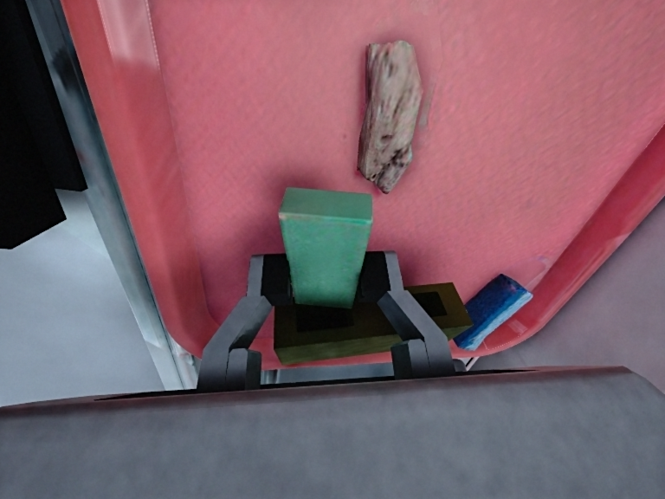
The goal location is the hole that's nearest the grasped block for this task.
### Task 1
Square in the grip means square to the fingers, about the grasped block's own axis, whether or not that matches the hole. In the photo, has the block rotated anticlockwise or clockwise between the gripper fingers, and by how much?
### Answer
It has rotated 8.4° clockwise between the fingers.
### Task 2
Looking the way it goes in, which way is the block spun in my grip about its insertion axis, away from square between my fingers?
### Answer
Clockwise
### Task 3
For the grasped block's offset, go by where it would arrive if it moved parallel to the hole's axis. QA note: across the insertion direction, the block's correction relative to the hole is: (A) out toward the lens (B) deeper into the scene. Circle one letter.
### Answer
A
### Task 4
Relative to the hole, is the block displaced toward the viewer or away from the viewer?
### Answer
Away from the viewer
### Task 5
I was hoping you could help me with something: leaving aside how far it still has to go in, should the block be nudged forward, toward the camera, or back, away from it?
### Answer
forward
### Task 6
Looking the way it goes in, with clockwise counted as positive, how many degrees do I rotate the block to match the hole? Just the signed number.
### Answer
-12.4
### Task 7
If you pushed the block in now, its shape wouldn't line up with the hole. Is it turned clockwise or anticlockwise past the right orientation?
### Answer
It's turned clockwise past it.
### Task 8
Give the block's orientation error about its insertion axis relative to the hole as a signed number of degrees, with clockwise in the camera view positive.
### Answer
12.4°
